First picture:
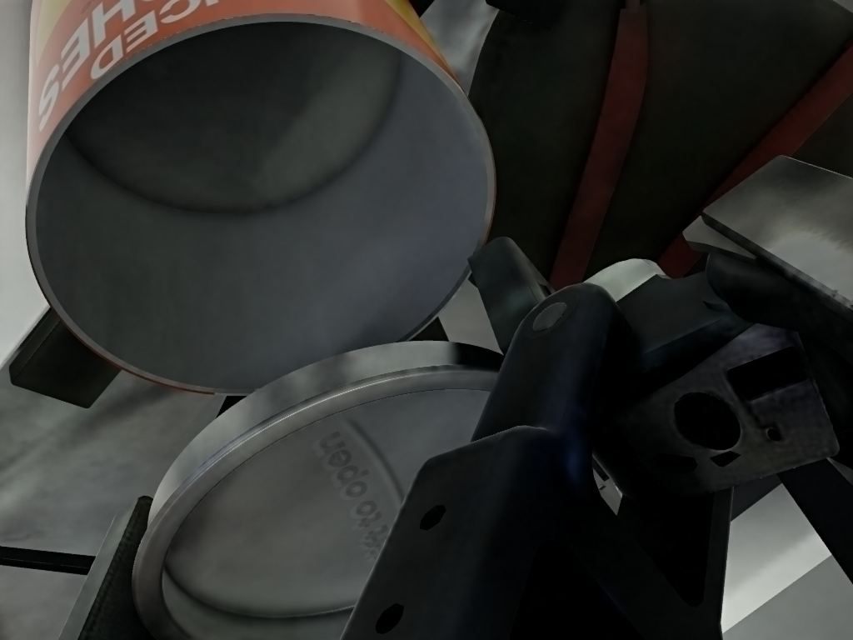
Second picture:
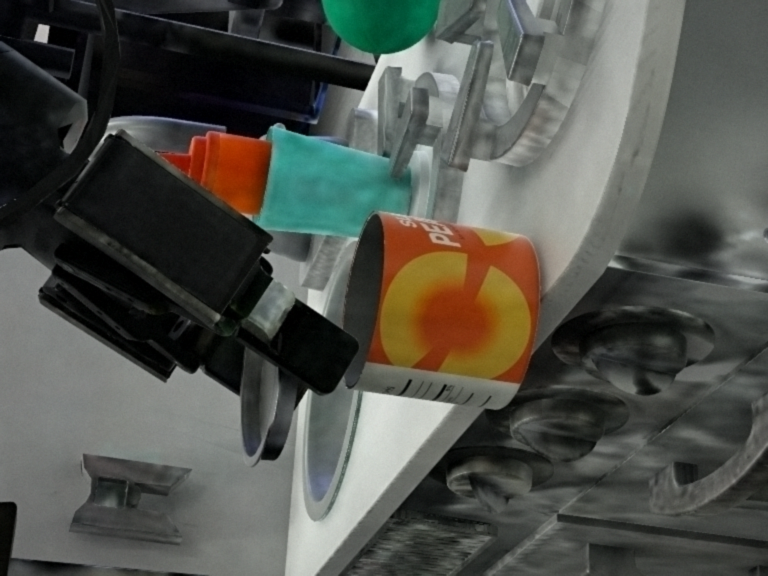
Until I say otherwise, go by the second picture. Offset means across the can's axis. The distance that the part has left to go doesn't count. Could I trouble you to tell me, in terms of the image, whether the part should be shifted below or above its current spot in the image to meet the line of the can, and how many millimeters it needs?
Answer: Above, 30.7 mm
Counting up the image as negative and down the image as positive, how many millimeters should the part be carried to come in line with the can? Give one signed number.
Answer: -30.7 mm
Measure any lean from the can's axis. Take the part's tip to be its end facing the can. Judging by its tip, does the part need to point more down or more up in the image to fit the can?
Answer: down
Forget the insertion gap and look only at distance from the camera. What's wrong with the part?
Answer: Too far from the camera.
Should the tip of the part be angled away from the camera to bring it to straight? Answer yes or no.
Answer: no
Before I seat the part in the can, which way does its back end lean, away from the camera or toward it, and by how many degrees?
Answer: Toward the camera, by 4 degrees.
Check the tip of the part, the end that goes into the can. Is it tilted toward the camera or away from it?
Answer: Away from it
